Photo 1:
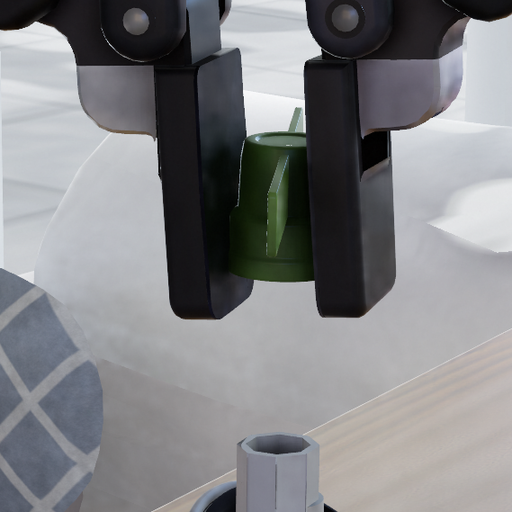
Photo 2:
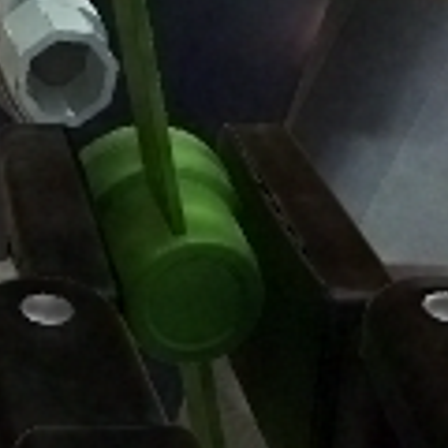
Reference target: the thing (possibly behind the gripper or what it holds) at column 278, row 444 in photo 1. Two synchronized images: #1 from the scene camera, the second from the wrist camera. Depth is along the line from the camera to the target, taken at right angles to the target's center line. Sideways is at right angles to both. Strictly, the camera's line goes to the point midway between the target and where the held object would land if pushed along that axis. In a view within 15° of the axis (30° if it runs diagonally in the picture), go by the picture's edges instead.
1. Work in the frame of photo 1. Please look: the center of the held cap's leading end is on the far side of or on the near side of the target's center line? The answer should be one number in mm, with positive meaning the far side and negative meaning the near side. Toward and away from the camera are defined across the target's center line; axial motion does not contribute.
-3

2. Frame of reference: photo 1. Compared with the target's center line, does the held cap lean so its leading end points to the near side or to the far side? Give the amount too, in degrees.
1° to the far side

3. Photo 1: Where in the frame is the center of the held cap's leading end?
(285,269)

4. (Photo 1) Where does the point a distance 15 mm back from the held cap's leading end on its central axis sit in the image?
(287,171)

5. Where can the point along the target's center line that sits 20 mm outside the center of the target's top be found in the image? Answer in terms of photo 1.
(279,317)

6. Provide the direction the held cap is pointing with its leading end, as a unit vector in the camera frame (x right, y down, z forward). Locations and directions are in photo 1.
[-0.05, 0.97, 0.24]

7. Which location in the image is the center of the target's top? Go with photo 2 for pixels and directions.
(65,78)

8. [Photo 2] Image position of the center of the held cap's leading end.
(139,205)

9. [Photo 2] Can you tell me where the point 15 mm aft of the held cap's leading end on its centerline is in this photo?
(182,278)

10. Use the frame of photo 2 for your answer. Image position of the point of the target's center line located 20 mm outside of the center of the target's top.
(106,149)

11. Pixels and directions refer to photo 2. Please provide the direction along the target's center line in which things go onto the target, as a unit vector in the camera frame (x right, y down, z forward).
[-0.09, -0.32, 0.94]

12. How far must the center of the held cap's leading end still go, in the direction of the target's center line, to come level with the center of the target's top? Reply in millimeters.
28 mm

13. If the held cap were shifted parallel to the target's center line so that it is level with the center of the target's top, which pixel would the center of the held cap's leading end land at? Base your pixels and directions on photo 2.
(78,98)

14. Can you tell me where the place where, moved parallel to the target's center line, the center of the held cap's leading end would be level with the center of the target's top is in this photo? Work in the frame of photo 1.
(283,449)
